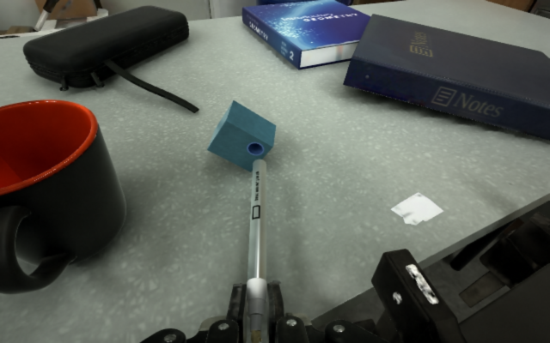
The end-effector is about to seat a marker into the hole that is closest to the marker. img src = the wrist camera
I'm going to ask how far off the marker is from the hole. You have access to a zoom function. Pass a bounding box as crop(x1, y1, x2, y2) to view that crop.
crop(210, 100, 310, 200)
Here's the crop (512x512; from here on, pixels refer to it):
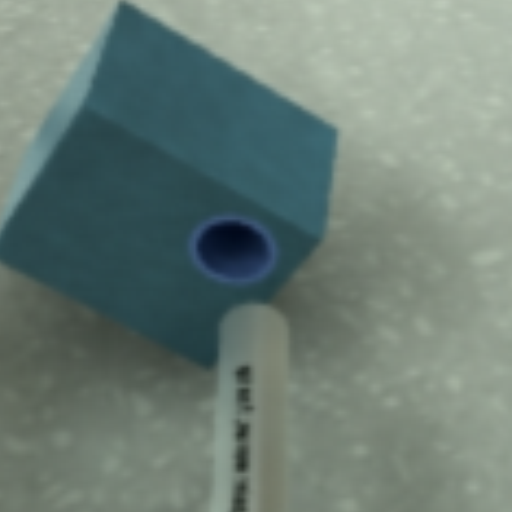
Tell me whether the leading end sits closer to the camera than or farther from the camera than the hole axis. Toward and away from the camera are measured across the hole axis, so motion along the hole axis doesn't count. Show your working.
Leading end at [254, 324], hole at [233, 250]
Gap along the axis ≈ 20.6 mm
Pushed straight in, it lands at [268, 241]
Its miss has a component of 15.3 px closer to the camera
Scale that way ≈ 4.51 px/mm
Offset = 15.3 / 4.51 = 3.4 mm
So: Closer
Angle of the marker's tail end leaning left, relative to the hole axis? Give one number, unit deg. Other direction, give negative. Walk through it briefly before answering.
Leading end at [254, 324]
30 mm back along its center line: [251, 465]
If it were straight, that would be at [229, 465]
The difference has a component of 21.2 px right
At about 6.91 px/mm, that's 21.2 / 6.91 = 3.1 mm
Its tail end leans asin(3.1 / 30) = 6° that way, so its leading end points left
So: -6
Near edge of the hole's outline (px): [238, 222]
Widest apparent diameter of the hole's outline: 74 px
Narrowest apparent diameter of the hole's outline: 56 px
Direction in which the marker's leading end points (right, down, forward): [-0.03, -0.70, 0.71]
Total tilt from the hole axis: 6°
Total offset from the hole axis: 6.5 mm
